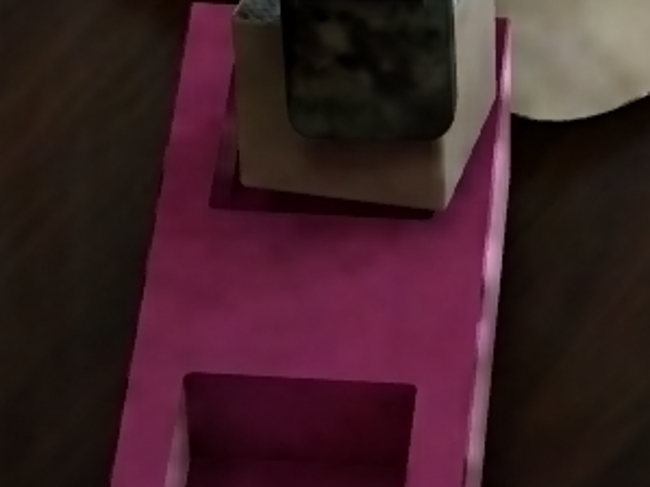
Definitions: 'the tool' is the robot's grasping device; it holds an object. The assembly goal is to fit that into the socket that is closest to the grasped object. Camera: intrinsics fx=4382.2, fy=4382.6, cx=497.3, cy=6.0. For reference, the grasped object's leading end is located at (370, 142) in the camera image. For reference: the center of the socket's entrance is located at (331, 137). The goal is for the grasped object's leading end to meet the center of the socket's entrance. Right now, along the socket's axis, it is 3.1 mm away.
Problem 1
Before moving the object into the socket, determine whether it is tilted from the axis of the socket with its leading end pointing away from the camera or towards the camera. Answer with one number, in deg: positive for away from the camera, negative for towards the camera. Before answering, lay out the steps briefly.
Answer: Leading end at (370, 142)
10 mm back along its center line: (366, 82)
If it were straight, that would be at (368, 90)
The difference has a component of 9.2 px away from the camera
At about 5.35 px/mm, that's 9.2 / 5.35 = 1.7 mm
Its rear end leans asin(1.7 / 10) = 10° that way, so its leading end points towards the camera
So: -10
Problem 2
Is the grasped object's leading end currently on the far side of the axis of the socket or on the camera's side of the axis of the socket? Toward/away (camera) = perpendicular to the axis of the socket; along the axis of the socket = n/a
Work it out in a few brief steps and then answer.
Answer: Leading end at (370, 142), socket at (331, 137)
Gap along the axis ≈ 3.1 mm
Pushed straight in, it lands at (370, 158)
Its miss has a component of 22.0 px towards the camera
Scale that way ≈ 5.33 px/mm
Offset = 22.0 / 5.33 = 4.1 mm
So: camera's side
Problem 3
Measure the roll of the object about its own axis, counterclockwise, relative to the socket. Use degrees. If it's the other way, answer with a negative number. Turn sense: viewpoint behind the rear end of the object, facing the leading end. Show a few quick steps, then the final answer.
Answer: Across its leading end, its midline runs from (268, 129) to (473, 155)
Matched to the socket, that would run from (264, 140) to (476, 144)
So it's rolled about 10° clockwise
So: -10
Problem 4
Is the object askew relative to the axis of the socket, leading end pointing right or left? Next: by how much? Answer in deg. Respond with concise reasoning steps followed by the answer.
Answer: Leading end at (370, 142)
10 mm back along its center line: (366, 82)
If it were straight, that would be at (368, 90)
The difference has a component of 2.0 px left
At about 7.5 px/mm, that's 2.0 / 7.5 = 0.3 mm
Its rear end leans asin(0.3 / 10) = 2° that way, so its leading end points right
So: right, 2 degrees
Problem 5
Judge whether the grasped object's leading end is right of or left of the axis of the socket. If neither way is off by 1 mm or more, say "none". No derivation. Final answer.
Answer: right
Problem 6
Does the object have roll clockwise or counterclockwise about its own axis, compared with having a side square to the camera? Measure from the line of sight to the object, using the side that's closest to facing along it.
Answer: clockwise
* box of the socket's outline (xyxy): [208, 57, 451, 220]
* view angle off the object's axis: 54 degrees
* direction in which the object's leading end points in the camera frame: [0.03, 0.82, 0.57]
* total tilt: 10 degrees
